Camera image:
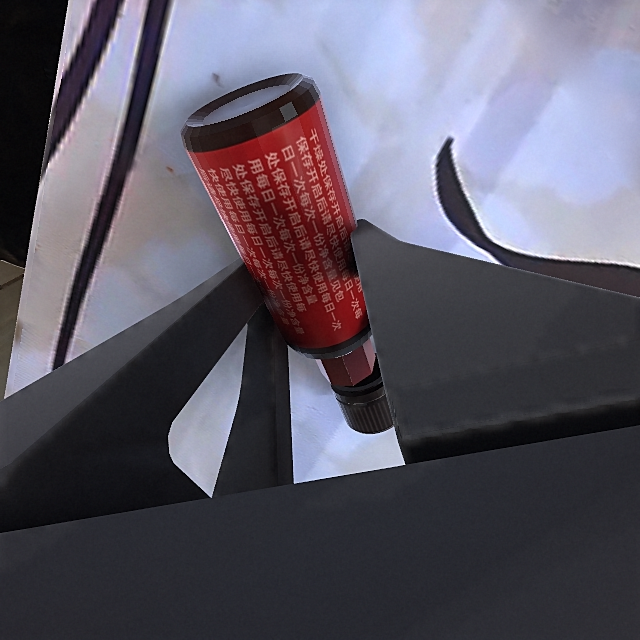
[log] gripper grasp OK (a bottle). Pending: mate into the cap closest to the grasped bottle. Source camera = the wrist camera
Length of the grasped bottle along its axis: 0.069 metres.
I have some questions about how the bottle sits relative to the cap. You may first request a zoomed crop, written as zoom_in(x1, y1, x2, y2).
zoom_in(200, 180, 520, 500)
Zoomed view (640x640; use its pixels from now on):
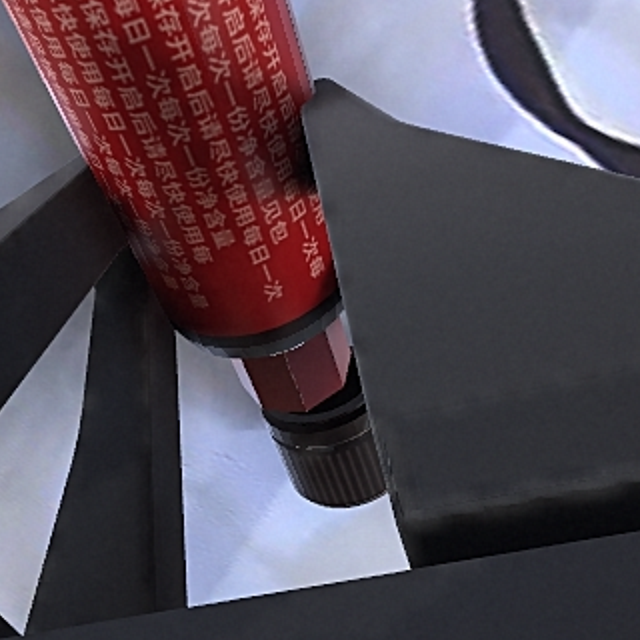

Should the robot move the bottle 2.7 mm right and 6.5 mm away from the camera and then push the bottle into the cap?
Not yet. Tilt the bottle's back end 14° away from the camera, pivoting on its leading end. Then make that move, and push it straight in.
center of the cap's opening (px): (322, 382)
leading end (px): (296, 369)
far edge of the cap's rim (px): (312, 357)
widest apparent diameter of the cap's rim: 103 px
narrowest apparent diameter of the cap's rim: 57 px
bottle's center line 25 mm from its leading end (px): (242, 230)
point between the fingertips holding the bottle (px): (229, 155)
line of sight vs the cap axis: 57°
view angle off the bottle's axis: 44°
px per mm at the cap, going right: 6.8
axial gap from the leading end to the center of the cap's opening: 7.7 mm
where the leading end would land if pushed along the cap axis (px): (313, 413)
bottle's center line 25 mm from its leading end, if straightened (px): (234, 207)
